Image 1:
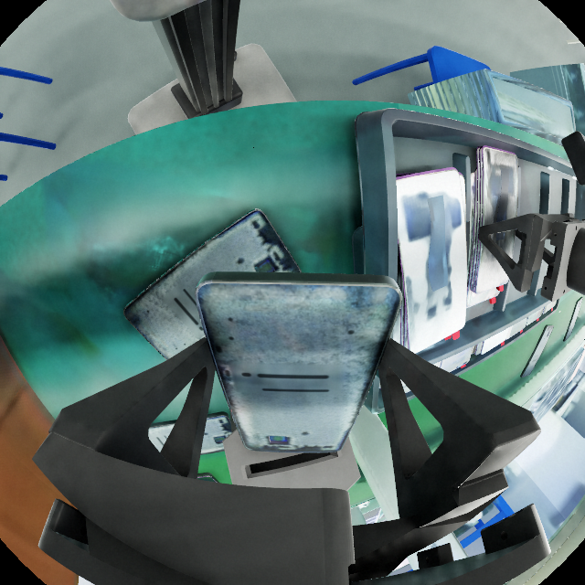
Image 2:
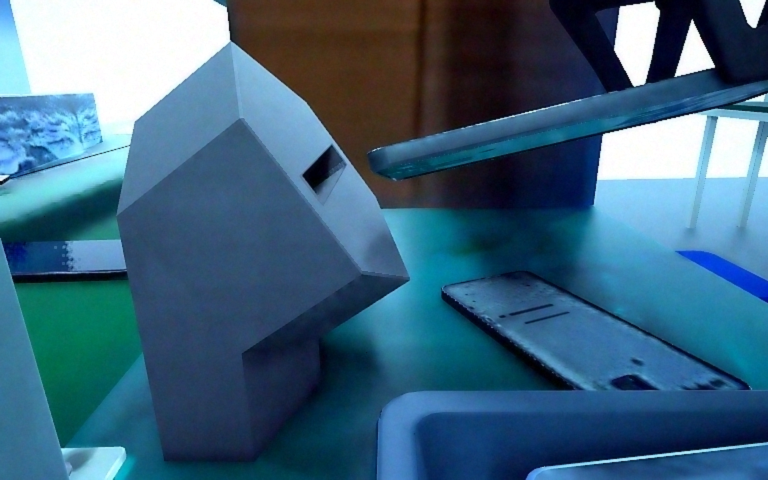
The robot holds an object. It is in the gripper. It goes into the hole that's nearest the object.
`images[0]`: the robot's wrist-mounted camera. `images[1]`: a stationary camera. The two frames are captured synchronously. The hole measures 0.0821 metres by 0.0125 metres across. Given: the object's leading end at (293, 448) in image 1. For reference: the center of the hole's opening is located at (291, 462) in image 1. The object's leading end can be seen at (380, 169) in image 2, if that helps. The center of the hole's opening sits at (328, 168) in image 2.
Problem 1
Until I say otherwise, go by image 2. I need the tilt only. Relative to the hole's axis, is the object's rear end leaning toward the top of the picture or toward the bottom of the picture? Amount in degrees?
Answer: 21.7° down
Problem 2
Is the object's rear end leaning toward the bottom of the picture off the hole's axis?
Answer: yes
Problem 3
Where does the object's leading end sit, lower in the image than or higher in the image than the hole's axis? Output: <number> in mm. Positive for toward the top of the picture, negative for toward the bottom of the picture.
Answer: -13.4
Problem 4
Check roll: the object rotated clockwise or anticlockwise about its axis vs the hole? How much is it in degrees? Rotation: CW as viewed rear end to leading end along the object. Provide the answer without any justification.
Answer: 16.0° clockwise
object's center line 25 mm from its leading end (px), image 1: (293, 437)
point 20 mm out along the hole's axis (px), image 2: (365, 141)
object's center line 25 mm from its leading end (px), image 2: (438, 156)
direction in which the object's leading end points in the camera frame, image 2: [-0.97, 0.20, 0.15]
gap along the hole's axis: 18.9 mm
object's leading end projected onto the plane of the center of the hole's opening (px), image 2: (345, 194)
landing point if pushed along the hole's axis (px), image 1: (292, 448)
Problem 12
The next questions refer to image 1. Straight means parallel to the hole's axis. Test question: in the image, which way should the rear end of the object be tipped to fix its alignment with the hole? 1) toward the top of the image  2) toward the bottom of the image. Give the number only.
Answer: 2
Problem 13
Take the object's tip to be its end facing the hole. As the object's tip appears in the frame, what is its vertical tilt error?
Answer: Tip tilted down
